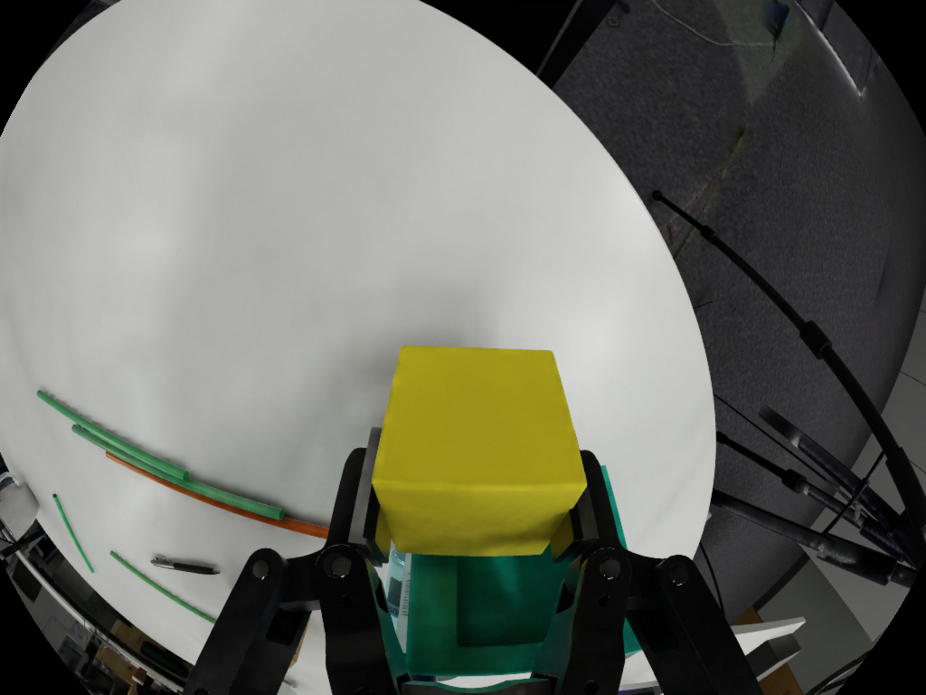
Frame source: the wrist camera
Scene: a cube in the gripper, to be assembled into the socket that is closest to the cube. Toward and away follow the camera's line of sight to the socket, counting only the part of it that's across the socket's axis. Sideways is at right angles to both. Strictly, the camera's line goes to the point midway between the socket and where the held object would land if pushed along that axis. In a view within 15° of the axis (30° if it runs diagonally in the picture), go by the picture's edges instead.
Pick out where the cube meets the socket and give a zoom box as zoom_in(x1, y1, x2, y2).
zoom_in(240, 295, 640, 695)
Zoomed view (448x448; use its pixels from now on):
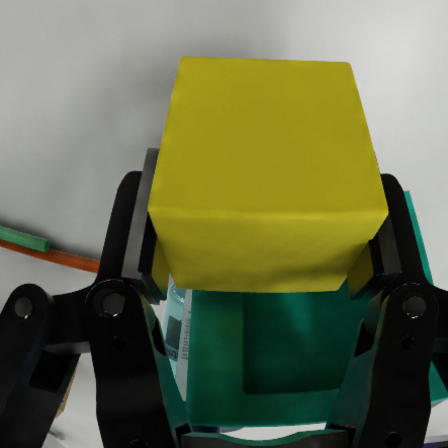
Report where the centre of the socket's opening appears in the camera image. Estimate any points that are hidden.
(321, 315)
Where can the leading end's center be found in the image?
(257, 222)
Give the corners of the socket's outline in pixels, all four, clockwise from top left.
(243, 248), (381, 242), (405, 378), (242, 394)
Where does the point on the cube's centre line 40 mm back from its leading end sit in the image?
(265, 148)
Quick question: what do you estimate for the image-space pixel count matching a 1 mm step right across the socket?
3.0
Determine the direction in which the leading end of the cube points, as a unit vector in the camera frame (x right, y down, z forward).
[-0.03, 0.79, 0.62]
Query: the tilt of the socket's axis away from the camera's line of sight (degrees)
18 degrees
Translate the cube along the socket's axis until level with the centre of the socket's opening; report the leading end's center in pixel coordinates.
(256, 235)
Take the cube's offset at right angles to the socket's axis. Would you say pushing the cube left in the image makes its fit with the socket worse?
Yes
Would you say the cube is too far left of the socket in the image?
Yes
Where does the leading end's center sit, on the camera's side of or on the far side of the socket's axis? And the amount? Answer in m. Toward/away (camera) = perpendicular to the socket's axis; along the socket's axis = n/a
far side, 0.021 m
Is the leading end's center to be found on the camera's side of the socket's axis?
no
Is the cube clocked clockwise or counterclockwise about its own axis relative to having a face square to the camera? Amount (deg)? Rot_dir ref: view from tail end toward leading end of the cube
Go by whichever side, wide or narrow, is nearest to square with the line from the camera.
counterclockwise, 5 degrees
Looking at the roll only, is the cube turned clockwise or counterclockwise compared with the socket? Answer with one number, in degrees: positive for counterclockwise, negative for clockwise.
-1
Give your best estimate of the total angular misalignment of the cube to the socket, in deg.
1 degree
